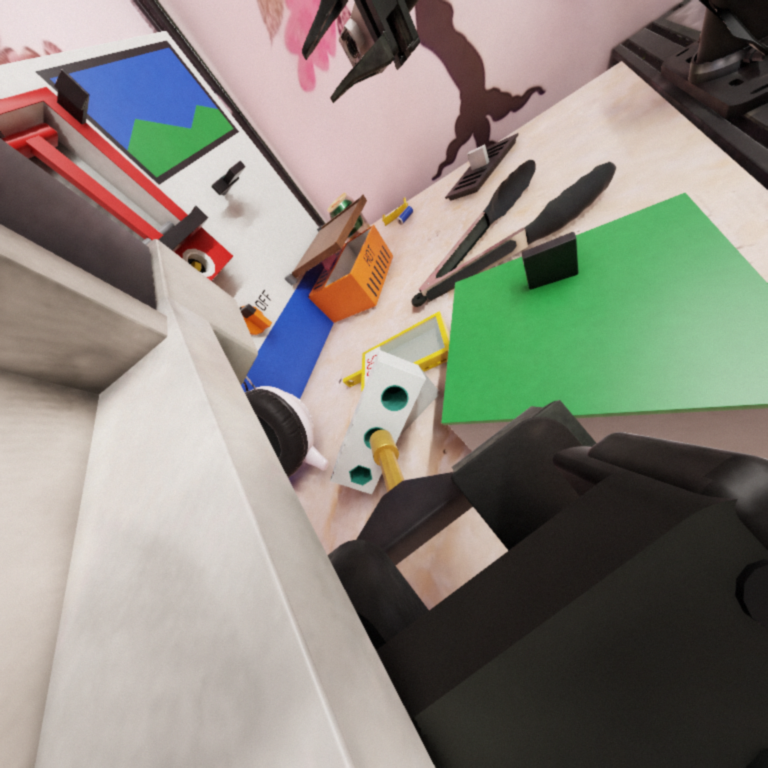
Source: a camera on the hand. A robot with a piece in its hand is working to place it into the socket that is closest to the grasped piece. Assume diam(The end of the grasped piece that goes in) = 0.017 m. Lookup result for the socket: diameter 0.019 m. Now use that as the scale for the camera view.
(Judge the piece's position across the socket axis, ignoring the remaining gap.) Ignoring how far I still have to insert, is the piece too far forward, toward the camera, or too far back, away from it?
It's too far forward.
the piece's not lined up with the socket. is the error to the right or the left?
to the right
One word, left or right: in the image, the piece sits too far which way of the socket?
right
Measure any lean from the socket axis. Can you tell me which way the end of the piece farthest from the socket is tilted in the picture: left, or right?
Right
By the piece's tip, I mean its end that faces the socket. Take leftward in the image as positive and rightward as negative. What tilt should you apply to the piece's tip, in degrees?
-10°
